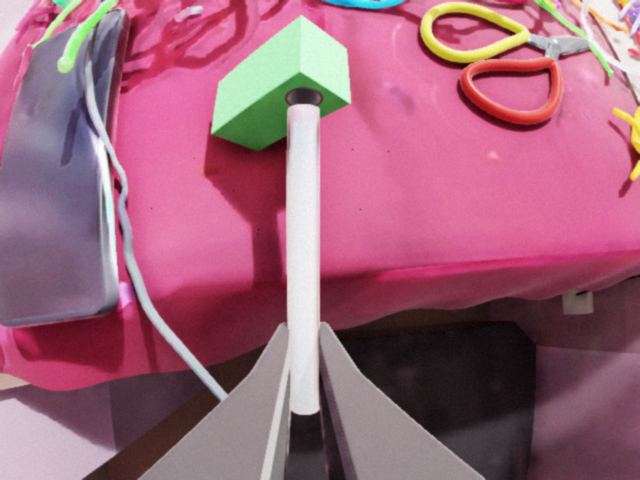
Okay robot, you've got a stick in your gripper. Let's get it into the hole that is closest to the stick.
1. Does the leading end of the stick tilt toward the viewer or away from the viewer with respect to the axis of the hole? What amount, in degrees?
toward, 14°
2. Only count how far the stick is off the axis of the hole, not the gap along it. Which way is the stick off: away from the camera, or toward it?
toward
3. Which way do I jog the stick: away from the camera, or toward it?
away
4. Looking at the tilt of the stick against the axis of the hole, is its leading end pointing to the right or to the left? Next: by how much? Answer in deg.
0°
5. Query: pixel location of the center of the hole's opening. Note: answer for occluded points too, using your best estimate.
(303, 98)
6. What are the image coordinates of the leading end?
(303, 109)
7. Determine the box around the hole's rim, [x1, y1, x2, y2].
[287, 88, 320, 107]
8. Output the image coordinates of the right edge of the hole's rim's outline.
(320, 98)
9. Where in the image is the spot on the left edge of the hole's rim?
(287, 98)
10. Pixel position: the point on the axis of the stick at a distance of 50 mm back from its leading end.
(303, 270)
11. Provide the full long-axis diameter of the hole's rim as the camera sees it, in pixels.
33 px
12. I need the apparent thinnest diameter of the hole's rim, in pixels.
19 px
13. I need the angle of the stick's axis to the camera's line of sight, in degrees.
70°
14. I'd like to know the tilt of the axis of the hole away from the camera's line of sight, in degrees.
54°
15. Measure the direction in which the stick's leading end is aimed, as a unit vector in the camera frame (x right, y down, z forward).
[0.00, -1.00, -0.04]
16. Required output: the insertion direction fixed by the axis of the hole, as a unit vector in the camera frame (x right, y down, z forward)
[-0.01, -0.98, 0.20]
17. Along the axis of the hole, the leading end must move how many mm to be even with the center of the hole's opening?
5.6 mm
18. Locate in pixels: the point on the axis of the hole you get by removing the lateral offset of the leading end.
(303, 112)
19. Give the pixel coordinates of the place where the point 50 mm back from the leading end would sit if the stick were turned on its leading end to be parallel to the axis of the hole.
(303, 271)
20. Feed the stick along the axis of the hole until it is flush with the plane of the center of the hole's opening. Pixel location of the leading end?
(303, 95)
